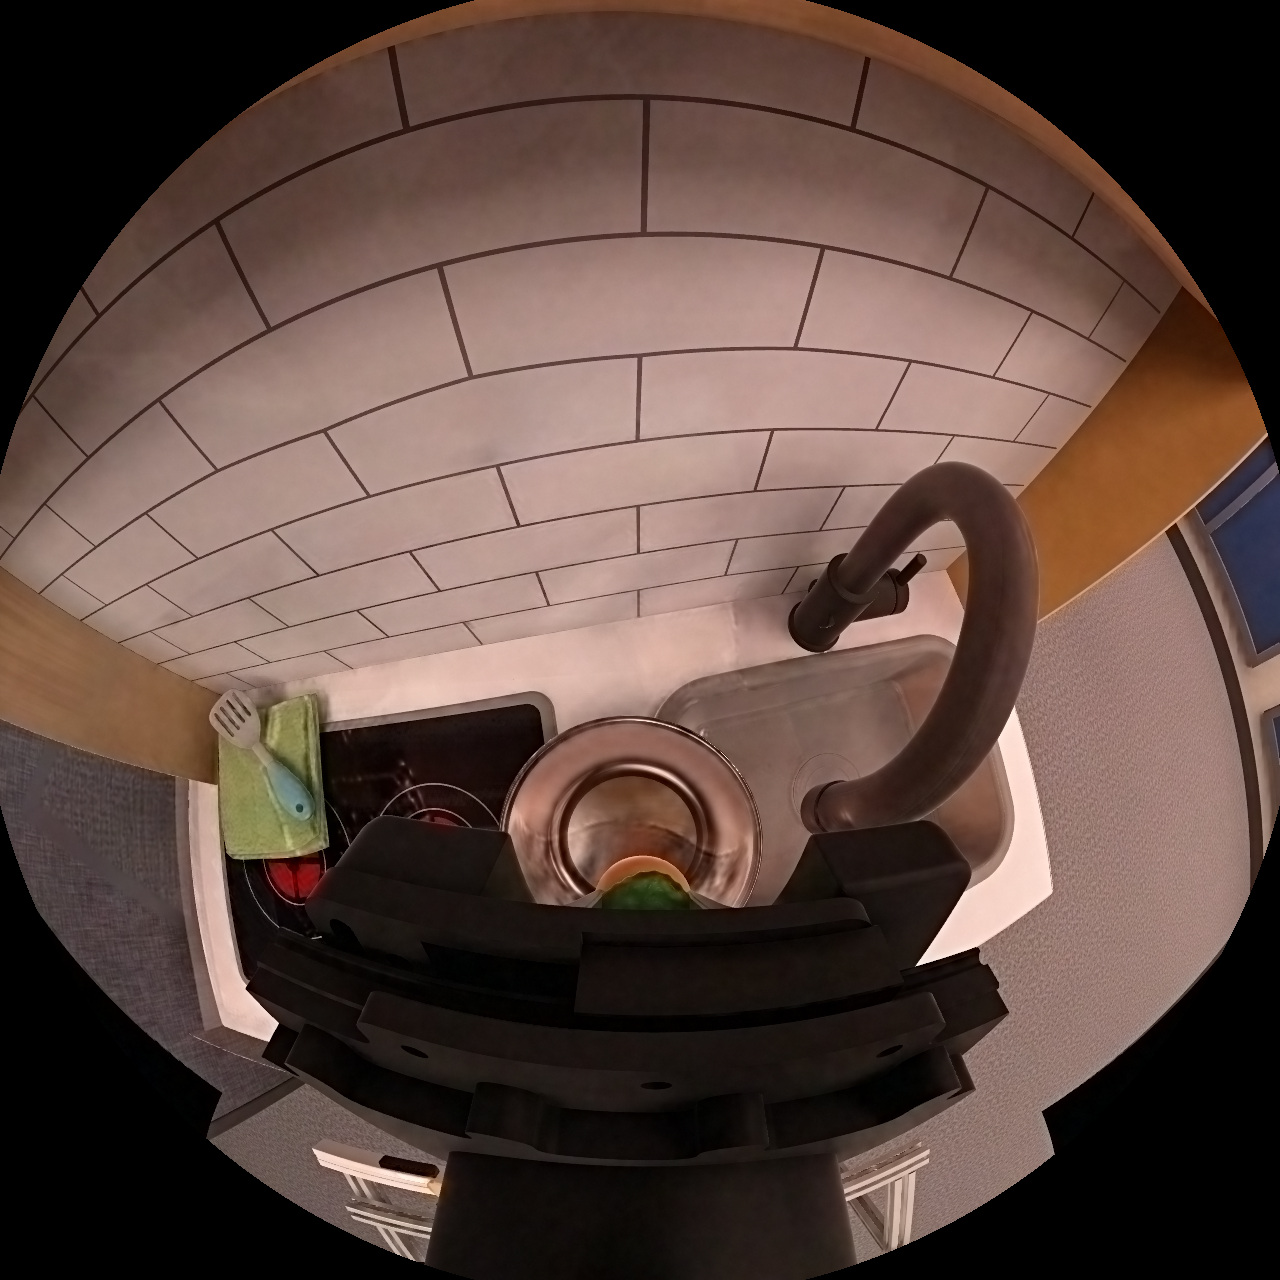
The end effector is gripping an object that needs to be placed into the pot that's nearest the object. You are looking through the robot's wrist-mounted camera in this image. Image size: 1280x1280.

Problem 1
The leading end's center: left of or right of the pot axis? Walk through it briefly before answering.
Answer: Leading end at [642, 898], pot at [629, 843]
Gap along the axis ≈ 18.7 mm
Pushed straight in, it lands at [642, 891]
Its miss has a component of 12.8 px right
Scale that way ≈ 2.28 px/mm
Offset = 12.8 / 2.28 = 5.6 mm
Answer: right

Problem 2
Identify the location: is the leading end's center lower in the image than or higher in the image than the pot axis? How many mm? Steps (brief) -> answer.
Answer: Leading end at [642, 898], pot at [629, 843]
Gap along the axis ≈ 18.7 mm
Pushed straight in, it lands at [642, 891]
Its miss has a component of 48.2 px down in the image
Scale that way ≈ 2.17 px/mm
Offset = 48.2 / 2.17 = 22.2 mm
Answer: lower, 22.2 mm

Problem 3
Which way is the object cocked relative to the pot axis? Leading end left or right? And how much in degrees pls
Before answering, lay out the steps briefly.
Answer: Leading end at [642, 898]
20 mm back along its center line: [643, 907]
If it were straight, that would be at [644, 908]
The difference has a component of 1.1 px left
At about 2.81 px/mm, that's 1.1 / 2.81 = 0.4 mm
Its back end leans asin(0.4 / 20) = 1° that way, so its leading end points right
Answer: right, 1 deg
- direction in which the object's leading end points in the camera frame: [0.01, 0.39, 0.92]
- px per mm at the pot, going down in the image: 2.2
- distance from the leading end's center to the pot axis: 22.9 mm
